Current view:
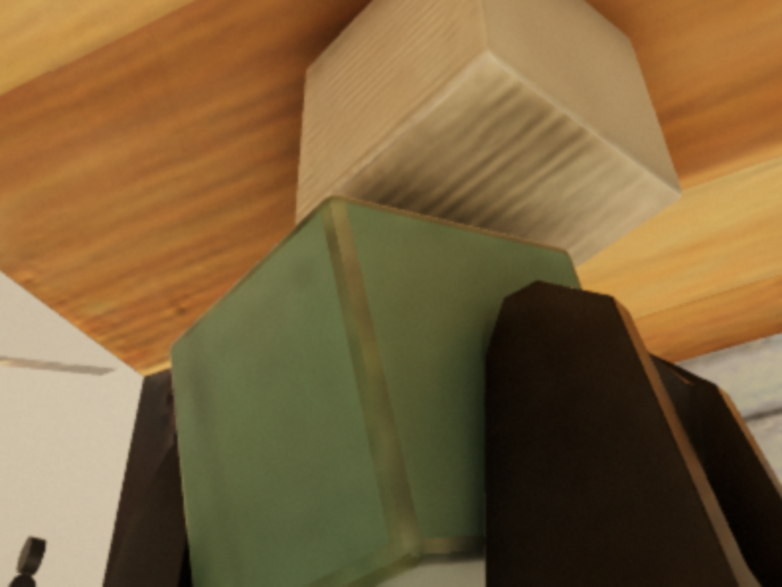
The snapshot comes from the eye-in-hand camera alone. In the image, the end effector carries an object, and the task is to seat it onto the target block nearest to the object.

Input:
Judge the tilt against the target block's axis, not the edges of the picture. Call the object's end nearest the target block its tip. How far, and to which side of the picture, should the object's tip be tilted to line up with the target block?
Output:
10° to the right

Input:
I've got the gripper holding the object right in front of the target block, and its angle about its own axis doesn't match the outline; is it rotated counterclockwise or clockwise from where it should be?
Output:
It's rotated 4° counterclockwise from where it should be.

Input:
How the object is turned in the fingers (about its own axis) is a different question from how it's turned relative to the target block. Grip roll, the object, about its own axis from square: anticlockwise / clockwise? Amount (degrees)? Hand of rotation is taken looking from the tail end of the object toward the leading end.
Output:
12° anticlockwise

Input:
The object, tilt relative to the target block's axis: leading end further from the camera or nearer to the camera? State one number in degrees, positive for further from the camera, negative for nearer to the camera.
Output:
-13

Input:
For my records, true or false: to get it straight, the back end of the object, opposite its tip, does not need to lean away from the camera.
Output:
True

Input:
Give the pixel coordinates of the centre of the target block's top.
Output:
[487, 216]

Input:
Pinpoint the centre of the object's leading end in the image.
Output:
[369, 292]

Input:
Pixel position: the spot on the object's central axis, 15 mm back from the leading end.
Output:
[401, 439]

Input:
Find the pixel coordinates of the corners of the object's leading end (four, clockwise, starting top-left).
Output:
[163, 342], [327, 184], [572, 243], [396, 364]

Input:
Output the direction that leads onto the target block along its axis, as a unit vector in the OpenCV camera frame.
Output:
[-0.03, -0.72, 0.69]

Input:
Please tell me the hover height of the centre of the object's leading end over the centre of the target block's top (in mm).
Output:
9

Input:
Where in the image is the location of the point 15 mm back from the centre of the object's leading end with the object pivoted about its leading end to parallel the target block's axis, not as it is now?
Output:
[369, 427]

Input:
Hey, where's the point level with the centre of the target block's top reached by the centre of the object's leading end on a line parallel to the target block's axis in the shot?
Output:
[368, 223]

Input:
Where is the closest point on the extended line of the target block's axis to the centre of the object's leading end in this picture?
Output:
[497, 286]
